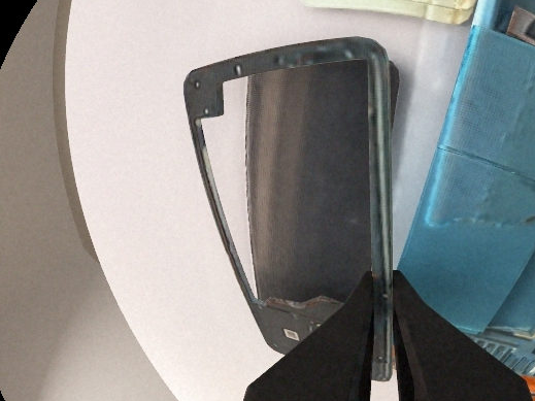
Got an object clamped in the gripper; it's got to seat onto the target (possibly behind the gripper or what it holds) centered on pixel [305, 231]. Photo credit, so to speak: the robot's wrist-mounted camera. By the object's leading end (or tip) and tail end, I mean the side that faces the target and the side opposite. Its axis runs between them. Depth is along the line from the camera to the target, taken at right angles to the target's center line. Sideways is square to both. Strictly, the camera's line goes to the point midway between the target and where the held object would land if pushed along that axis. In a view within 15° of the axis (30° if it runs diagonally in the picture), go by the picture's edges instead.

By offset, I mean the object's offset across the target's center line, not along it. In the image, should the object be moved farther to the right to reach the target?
No

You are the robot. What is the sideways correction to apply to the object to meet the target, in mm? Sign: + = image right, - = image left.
-6.2 mm

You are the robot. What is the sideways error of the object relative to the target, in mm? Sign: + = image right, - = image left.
+6.2 mm

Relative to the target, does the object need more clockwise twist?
Yes.

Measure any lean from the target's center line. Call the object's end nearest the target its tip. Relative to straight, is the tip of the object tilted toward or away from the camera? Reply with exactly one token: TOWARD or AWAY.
TOWARD

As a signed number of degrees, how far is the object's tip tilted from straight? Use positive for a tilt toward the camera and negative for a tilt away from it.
+5°
